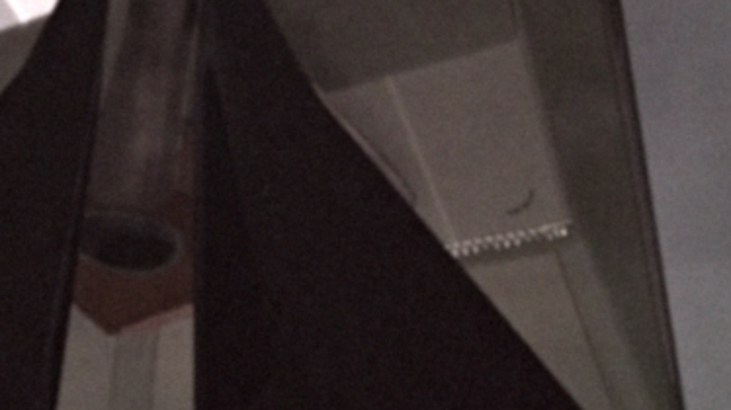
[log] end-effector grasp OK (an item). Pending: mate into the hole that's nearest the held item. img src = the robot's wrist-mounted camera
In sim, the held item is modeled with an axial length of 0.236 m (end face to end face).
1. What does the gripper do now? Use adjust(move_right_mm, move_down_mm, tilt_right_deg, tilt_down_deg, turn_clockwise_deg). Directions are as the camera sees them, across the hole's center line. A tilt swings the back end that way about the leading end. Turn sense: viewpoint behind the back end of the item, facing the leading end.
adjust(-1.0, 6.4, -10, 22, 0)
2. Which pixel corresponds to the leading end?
x=124, y=206
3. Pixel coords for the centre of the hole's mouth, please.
x=122, y=242
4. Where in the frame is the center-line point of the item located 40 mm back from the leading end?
x=140, y=78
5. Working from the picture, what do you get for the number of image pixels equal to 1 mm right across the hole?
4.9
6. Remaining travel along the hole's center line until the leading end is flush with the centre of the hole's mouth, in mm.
Can't tell exactly when looking along the axis: about 0 to 13 mm. A side view would help.
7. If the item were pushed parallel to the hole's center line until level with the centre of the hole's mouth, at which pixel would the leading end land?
x=127, y=210
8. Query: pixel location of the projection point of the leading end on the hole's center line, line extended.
x=119, y=239
